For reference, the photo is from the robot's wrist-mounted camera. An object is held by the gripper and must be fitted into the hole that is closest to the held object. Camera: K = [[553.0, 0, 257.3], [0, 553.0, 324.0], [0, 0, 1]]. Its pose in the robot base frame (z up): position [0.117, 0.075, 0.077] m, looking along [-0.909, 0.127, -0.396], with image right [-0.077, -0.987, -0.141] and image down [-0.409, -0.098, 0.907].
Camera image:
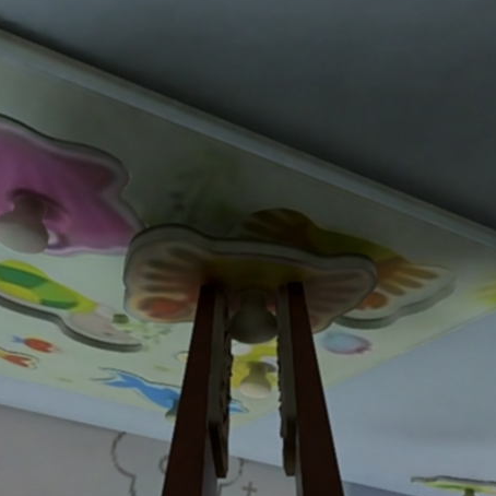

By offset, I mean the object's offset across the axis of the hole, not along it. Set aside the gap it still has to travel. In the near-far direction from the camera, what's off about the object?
It's too near the camera.
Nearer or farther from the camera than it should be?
nearer
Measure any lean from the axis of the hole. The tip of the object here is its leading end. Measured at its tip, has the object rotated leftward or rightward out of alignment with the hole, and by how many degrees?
Leftward, 9°
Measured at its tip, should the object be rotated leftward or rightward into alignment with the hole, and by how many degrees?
Rightward, 9°
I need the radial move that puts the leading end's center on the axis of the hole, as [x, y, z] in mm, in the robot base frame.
[-6.4, -20.3, 0.0]
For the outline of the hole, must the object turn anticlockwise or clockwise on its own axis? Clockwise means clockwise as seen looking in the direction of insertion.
clockwise
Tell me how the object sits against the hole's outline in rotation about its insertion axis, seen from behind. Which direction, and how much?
Counterclockwise, 6 degrees
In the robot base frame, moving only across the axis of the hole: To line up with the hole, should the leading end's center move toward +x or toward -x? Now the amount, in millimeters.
6.4 mm -x
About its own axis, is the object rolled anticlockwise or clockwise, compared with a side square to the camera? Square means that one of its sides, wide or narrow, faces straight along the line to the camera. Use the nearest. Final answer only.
clockwise
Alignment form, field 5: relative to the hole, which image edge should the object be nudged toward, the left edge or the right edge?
Right edge
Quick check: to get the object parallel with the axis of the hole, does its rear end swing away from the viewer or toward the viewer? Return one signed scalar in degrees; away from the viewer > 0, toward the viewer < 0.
0
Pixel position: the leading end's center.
(244, 284)
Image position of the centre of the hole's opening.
(327, 280)
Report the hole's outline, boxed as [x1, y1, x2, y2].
[211, 209, 455, 329]
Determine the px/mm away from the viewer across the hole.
1.9
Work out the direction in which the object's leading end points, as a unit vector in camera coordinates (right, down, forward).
[-0.02, -0.92, 0.39]
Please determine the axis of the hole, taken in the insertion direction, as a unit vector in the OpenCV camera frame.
[0.14, -0.91, 0.40]
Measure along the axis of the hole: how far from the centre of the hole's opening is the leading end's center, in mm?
6.6 mm
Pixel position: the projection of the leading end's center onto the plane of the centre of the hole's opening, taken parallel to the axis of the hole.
(248, 261)
